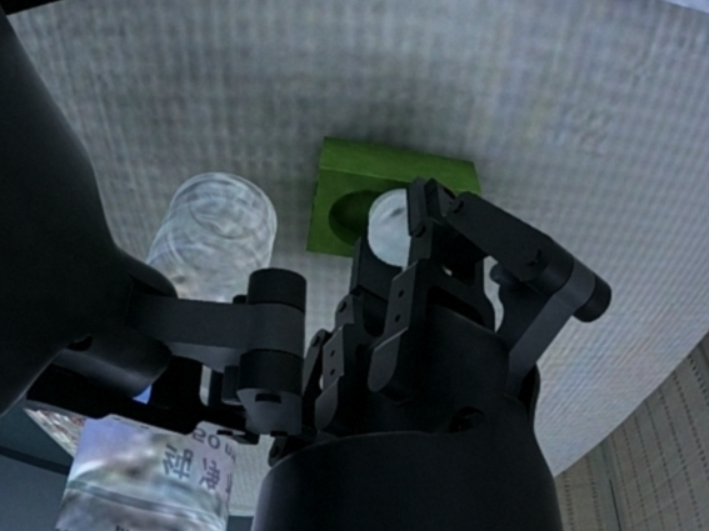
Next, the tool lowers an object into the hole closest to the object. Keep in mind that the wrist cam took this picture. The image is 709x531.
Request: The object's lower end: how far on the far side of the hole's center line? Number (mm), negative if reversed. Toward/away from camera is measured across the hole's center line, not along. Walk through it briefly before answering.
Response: Leading end at [403, 218], hole at [367, 220]
Gap along the axis ≈ 3.2 mm
Pushed straight in, it lands at [403, 213]
Its miss has a component of 6.4 px towards the camera
Scale that way ≈ 1.64 px/mm
Offset = 6.4 / 1.64 = 3.9 mm
=> -3.9
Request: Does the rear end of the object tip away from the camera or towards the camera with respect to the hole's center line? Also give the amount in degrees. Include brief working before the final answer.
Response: If it were straight, the object would be seen about 42° from end-on
It's seen about 34° from end-on
Its rear end leans 42 - 34 = 8° towards the camera, so its leading end points away from the camera
=> 8 degrees towards
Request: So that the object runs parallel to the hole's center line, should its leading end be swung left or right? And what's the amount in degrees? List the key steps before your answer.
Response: Leading end at [403, 218]
10 mm back along its center line: [403, 231]
If it were straight, that would be at [404, 234]
The difference has a component of 0.6 px left
At about 2.33 px/mm, that's 0.6 / 2.33 = 0.3 mm
Its rear end leans asin(0.3 / 10) = 2° that way, so its leading end points right
=> 2 degrees left
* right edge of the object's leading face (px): [437, 218]
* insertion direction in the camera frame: [0.01, -0.64, 0.76]
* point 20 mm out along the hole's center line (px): [367, 252]
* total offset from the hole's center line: 16.6 mm
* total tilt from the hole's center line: 9 degrees
